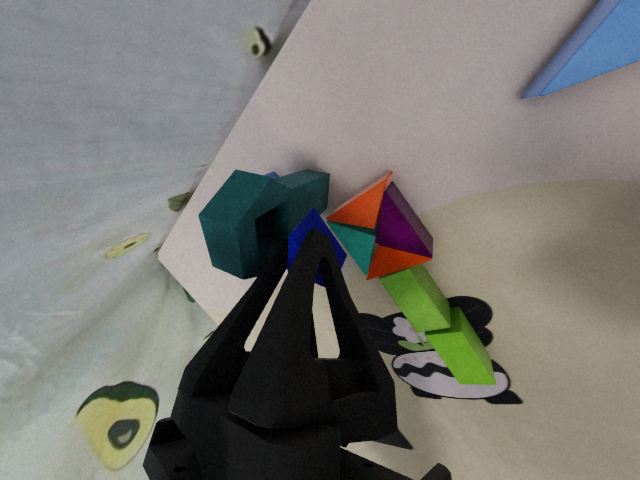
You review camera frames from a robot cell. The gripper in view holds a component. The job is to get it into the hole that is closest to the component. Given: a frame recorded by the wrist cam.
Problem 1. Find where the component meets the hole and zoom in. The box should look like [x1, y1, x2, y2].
[220, 160, 360, 300]
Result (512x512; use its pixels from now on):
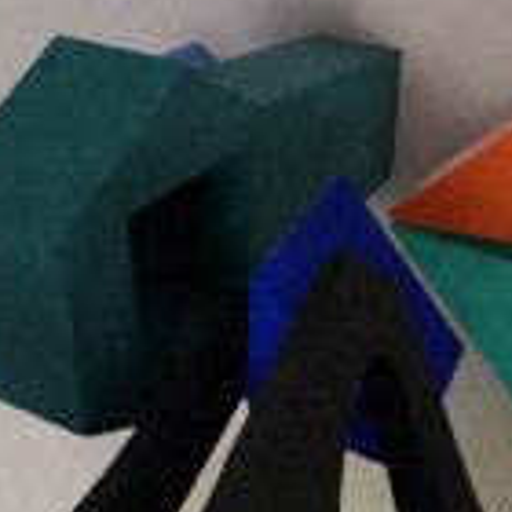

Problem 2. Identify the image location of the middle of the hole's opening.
(198, 261)

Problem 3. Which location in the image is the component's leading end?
(291, 289)

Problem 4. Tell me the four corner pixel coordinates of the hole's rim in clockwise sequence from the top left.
(125, 216), (247, 145), (250, 293), (145, 383)

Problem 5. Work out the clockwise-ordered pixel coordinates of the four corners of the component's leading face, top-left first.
(338, 170), (323, 297), (244, 408), (248, 276)

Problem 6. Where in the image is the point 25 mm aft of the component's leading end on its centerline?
(443, 348)

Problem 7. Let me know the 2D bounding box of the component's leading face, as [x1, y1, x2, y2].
[244, 170, 338, 408]

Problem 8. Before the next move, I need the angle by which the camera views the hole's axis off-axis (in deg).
58.1°

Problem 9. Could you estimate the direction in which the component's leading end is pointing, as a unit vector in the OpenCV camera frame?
[-0.91, -0.35, 0.21]

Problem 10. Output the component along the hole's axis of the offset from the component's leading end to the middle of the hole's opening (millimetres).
15.9 mm

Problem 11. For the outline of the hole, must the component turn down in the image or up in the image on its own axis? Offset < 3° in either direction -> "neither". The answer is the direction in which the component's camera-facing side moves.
up

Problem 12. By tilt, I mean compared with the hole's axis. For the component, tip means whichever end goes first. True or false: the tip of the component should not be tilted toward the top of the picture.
True

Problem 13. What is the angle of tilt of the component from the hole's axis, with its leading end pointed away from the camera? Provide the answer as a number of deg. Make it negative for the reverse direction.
-7.6

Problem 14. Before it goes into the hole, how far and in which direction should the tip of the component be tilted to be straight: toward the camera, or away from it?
7.6° away from the camera

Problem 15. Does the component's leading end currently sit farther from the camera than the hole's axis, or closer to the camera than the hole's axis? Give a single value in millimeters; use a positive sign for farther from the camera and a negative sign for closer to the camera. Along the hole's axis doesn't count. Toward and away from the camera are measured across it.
2.3
